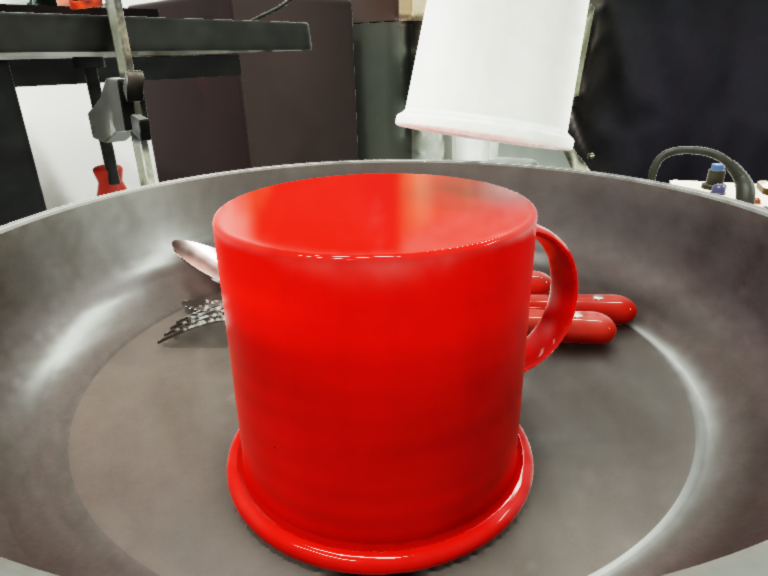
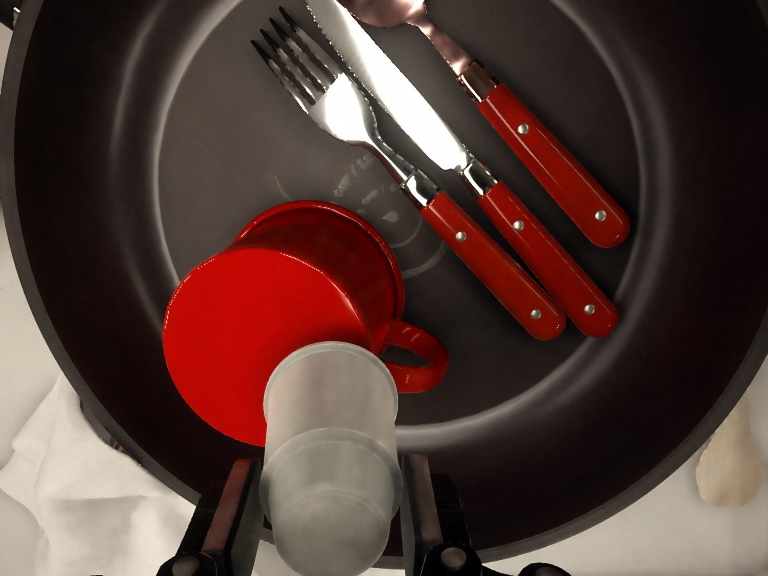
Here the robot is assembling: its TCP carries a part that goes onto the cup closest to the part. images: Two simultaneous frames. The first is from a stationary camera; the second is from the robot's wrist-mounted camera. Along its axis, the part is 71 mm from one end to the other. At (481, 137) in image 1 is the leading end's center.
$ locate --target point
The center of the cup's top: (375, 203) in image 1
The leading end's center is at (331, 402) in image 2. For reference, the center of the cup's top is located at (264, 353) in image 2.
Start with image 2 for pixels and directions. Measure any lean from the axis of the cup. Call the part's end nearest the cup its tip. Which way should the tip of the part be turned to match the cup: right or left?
Right
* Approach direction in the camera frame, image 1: [0.02, 0.92, 0.39]
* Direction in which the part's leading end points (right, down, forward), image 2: [-0.08, -0.29, 0.95]
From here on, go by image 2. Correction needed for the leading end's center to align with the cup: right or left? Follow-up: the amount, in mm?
28.5 mm left
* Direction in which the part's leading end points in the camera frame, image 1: [-0.14, 0.96, 0.25]
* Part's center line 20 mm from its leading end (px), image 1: (496, 57)
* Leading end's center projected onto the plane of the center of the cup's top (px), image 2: (339, 384)
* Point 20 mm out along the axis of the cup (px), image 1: (373, 123)
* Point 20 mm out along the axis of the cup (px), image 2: (245, 376)
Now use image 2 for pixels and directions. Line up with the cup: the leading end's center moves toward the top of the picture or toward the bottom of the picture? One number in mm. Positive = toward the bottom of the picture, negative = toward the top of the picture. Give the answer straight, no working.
-10.8
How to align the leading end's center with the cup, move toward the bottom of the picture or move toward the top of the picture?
Up
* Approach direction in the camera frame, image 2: [0.13, -0.29, 0.95]
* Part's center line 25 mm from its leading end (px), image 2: (331, 440)
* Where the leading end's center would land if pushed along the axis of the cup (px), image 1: (479, 191)
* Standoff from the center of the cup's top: 14.4 mm
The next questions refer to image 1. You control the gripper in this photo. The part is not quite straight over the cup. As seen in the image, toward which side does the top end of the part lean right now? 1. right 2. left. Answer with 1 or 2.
1
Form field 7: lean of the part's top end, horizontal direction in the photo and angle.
Right, 9°
